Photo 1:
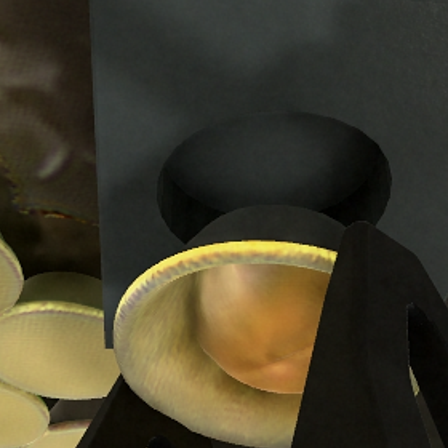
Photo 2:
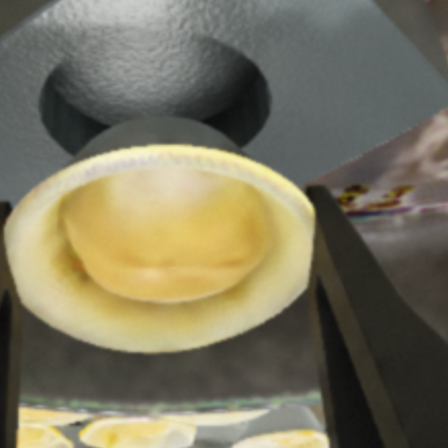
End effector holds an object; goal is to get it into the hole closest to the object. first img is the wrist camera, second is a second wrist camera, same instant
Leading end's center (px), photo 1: [279, 266]
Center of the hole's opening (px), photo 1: [275, 197]
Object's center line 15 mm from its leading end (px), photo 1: [273, 330]
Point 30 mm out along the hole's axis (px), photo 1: [280, 328]
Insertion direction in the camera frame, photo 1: [0.00, -0.81, 0.59]
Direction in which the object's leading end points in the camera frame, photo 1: [0.11, -0.73, 0.68]
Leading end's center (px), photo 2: [159, 178]
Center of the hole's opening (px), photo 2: [155, 111]
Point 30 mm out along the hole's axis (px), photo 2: [157, 237]
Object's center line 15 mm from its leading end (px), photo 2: [161, 237]
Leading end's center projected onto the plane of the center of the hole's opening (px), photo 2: [158, 110]
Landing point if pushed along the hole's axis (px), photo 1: [276, 195]
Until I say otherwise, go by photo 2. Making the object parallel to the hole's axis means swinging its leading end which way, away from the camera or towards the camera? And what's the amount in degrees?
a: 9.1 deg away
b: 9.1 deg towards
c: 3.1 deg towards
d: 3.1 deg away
b
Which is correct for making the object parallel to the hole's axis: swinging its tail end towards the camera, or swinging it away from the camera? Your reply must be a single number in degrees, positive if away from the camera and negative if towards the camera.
9.1
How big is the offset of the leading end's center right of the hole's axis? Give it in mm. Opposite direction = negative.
0.6
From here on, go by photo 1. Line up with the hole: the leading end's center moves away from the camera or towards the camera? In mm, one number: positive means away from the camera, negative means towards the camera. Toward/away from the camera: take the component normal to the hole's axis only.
0.6
